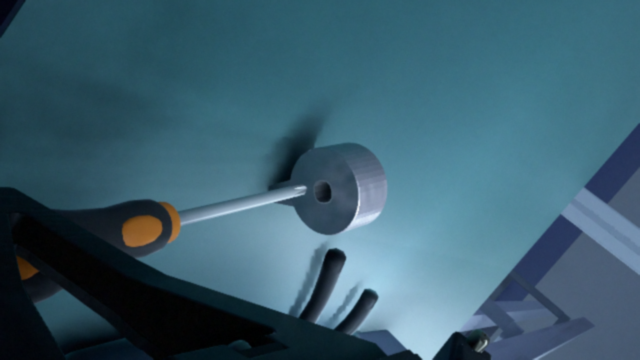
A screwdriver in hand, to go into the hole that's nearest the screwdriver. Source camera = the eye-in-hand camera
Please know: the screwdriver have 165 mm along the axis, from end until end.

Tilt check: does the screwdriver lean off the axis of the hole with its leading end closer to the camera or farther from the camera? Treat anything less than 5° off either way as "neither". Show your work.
If it were straight, the screwdriver would be seen about 41° from end-on
It's seen about 30° from end-on
Its rear end leans 41 - 30 = 11° closer to the camera, so its leading end points farther from the camera
Final answer: farther
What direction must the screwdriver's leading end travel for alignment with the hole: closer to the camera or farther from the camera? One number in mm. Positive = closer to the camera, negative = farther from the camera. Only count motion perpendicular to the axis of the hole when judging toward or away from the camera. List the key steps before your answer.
Leading end at (305, 188), hole at (322, 191)
Gap along the axis ≈ 1.9 mm
Pushed straight in, it lands at (308, 187)
Its miss has a component of 12.9 px farther from the camera
Scale that way ≈ 2.03 px/mm
Offset = 12.9 / 2.03 = 6.4 mm
Final answer: 6.4
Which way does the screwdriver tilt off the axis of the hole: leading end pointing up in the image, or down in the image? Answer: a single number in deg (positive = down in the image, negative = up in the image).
0
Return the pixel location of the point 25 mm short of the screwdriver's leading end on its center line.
(270, 196)
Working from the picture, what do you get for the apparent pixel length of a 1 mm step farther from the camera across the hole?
2.1
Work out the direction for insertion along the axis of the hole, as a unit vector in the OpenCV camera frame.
[0.62, -0.15, 0.77]
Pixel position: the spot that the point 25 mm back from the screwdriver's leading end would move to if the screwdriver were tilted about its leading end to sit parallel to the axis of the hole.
(259, 199)
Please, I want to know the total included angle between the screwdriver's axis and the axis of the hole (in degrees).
11
